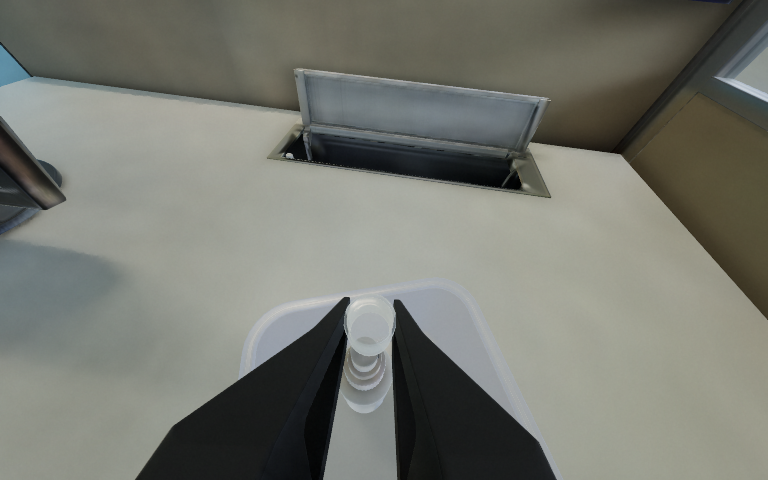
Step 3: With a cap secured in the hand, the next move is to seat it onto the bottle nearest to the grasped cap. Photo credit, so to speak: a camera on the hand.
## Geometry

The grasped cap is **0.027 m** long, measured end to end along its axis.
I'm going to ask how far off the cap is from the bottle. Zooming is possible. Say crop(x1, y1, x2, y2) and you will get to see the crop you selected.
crop(320, 280, 420, 380)
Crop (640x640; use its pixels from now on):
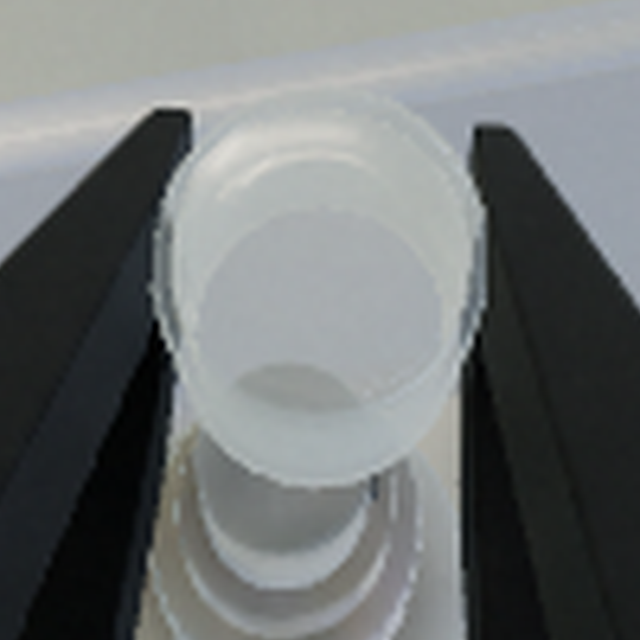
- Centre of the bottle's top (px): (285, 451)
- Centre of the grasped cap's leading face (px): (320, 334)
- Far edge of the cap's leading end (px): (321, 194)
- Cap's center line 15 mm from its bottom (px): (321, 288)
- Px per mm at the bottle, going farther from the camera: 14.2
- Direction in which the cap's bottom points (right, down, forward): [-0.05, 0.54, 0.84]
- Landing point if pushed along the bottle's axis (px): (320, 343)
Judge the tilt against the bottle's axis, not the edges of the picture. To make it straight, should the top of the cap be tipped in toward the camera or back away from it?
It should be tipped 7 degrees back away from the camera.
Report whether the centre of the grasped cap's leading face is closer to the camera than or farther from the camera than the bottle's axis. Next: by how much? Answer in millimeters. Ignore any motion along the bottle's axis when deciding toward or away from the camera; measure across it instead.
7.8 mm farther
